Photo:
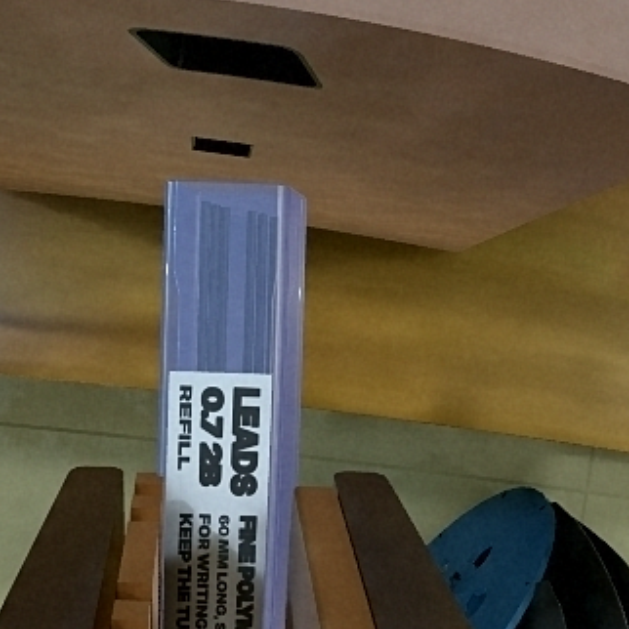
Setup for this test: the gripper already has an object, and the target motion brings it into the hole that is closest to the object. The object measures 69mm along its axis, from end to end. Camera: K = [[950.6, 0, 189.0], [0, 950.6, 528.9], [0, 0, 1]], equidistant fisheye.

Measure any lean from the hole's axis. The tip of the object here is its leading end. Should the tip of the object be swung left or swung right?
It should be swung right.

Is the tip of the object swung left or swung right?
It's swung left.

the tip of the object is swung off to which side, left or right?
left

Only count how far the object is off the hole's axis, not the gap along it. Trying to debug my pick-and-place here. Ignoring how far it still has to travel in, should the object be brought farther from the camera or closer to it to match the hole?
Closer

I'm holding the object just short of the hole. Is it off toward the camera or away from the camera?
It's off away from the camera.

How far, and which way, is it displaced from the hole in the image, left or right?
1.9 mm right
